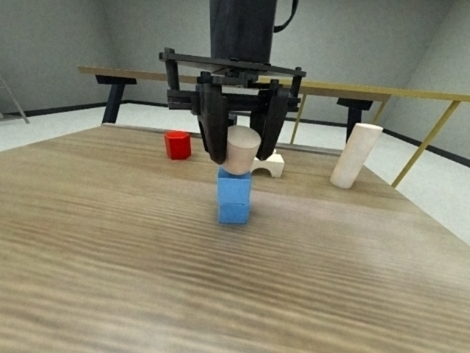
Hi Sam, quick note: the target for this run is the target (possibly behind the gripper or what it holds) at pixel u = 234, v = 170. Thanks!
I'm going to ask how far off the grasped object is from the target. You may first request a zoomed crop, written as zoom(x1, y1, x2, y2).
zoom(180, 90, 280, 190)
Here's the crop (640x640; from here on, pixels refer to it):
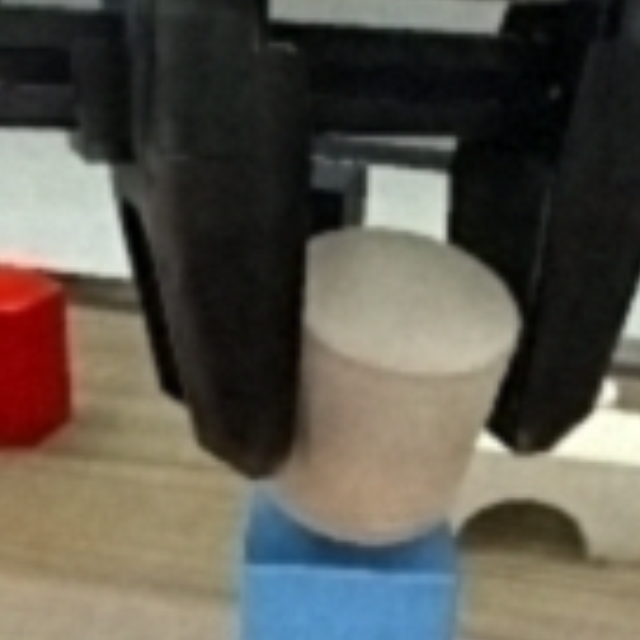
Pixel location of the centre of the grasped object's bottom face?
(357, 469)
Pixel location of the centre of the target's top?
(351, 516)
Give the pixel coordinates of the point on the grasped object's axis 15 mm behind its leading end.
(379, 386)
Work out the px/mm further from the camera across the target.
3.4
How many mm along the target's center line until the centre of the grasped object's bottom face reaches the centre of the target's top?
7.6 mm
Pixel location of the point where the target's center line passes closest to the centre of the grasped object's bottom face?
(355, 469)
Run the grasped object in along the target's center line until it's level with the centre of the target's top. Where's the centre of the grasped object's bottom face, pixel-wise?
(353, 516)
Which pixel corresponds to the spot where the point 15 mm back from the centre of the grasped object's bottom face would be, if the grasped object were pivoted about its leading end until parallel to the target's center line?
(366, 367)
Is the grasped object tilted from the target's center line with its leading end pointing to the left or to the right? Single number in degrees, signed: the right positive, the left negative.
-7
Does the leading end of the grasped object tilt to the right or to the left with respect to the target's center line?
Left
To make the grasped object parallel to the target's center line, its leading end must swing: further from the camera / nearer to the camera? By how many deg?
Nearer, 17°
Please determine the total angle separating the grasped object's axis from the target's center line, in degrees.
19°
